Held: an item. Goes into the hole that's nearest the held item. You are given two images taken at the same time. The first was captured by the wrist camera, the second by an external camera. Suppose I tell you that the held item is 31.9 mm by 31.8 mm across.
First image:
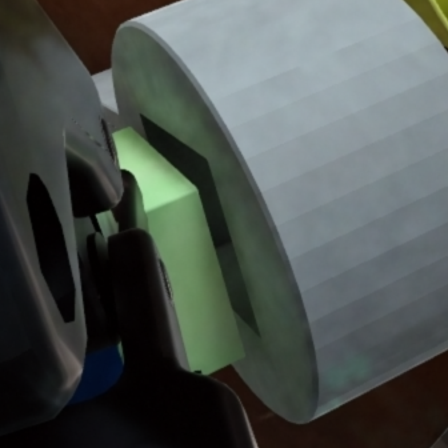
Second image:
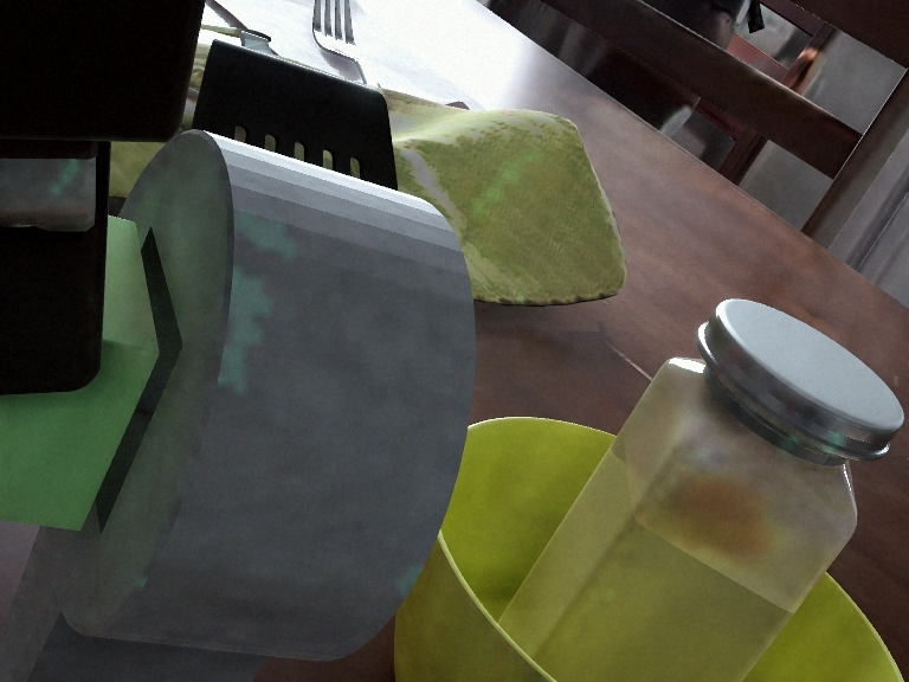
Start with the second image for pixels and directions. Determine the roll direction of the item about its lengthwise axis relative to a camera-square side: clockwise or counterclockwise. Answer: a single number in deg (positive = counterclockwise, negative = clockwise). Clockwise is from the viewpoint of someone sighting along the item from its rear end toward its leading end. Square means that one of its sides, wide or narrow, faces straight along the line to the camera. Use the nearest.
-36

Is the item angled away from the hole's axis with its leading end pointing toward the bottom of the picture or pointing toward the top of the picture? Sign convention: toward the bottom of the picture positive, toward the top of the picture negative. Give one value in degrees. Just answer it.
0

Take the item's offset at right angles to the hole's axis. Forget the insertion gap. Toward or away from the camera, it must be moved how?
Away from the camera

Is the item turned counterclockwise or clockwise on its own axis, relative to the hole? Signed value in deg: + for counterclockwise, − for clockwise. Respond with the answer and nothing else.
-4

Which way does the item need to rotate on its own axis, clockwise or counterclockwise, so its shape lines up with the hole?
Counterclockwise

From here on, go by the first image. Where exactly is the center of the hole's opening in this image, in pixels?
[195, 216]

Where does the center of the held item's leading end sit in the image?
[183, 233]

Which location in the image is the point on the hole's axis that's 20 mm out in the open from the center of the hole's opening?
[91, 262]

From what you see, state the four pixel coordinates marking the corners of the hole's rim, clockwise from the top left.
[138, 112], [207, 159], [261, 339], [186, 260]

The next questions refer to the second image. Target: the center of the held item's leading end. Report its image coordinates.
[108, 372]

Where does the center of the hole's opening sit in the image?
[126, 375]

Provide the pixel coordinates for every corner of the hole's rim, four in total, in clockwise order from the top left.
[151, 224], [183, 345], [100, 535], [80, 399]

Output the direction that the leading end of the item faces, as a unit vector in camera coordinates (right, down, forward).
[0.85, 0.21, 0.48]

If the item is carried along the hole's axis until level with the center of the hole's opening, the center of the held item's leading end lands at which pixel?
[129, 377]

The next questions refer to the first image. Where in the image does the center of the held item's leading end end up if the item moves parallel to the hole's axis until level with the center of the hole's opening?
[199, 226]
